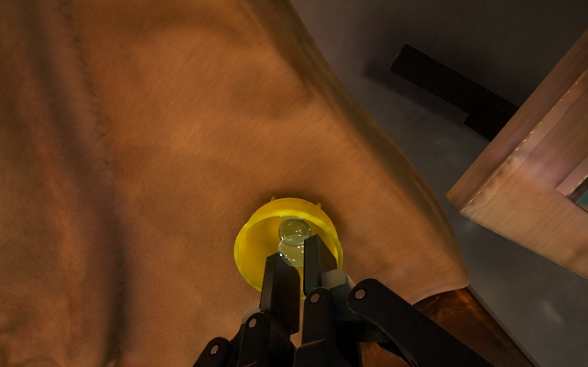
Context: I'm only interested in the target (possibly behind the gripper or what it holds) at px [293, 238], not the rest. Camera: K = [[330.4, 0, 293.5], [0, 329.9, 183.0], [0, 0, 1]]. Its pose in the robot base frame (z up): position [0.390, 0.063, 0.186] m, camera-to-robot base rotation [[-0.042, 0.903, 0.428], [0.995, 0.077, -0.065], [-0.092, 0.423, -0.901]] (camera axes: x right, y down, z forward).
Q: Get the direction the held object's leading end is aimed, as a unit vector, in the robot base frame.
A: [-0.04, -0.01, -1.00]

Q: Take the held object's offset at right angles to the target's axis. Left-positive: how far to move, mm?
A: 3 mm

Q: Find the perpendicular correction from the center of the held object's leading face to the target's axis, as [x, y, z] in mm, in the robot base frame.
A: [9.1, -3.4, 0.0]

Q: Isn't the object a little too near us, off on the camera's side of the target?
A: Yes

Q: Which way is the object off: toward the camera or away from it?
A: Toward the camera, 9 mm.

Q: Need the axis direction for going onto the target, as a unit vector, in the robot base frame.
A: [0.00, 0.00, -1.00]

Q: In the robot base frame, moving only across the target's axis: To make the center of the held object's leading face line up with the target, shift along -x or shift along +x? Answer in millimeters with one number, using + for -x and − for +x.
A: -9

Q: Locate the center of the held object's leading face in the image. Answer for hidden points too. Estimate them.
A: (297, 247)

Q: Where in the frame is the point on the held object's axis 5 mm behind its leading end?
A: (296, 253)

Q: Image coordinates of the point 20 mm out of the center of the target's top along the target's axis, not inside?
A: (290, 259)

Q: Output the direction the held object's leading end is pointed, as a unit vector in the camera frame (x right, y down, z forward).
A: [0.08, -0.46, 0.88]

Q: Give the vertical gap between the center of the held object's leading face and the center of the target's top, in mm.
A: 21 mm

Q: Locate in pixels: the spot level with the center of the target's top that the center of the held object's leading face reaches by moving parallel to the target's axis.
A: (300, 226)

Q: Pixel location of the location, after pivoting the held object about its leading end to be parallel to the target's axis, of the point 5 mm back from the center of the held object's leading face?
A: (296, 253)
